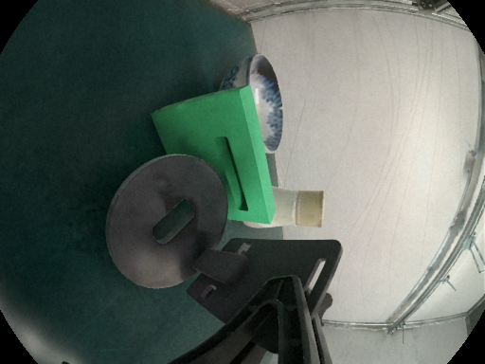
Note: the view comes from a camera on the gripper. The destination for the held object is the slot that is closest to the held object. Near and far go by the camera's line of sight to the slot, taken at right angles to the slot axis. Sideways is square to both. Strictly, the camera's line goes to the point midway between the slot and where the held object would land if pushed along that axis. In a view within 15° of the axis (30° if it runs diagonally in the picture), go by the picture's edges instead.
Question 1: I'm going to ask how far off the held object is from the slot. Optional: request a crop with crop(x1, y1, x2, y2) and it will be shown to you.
crop(30, 40, 310, 320)
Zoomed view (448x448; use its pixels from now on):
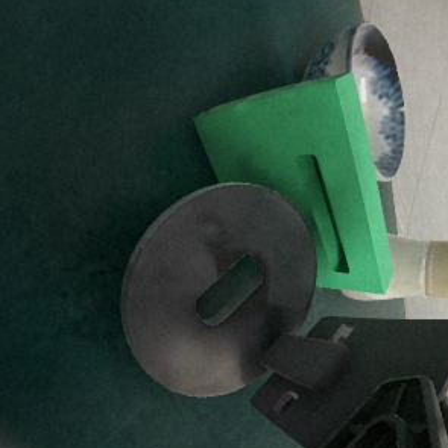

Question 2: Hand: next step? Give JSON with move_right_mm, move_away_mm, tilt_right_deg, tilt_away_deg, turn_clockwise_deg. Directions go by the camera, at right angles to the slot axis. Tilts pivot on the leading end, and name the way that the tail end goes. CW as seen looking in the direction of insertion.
{"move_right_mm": 3.8, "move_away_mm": -8.1, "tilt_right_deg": 9, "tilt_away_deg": -11, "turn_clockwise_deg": -1}
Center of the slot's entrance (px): [325, 221]
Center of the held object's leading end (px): [307, 230]
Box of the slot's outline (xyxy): [293, 153, 350, 273]
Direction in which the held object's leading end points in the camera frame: [0.57, -0.58, 0.58]
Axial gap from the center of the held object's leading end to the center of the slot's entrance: 3.3 mm
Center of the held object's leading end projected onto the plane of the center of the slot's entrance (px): [310, 226]
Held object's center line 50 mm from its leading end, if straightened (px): [244, 317]
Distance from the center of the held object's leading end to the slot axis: 9.0 mm
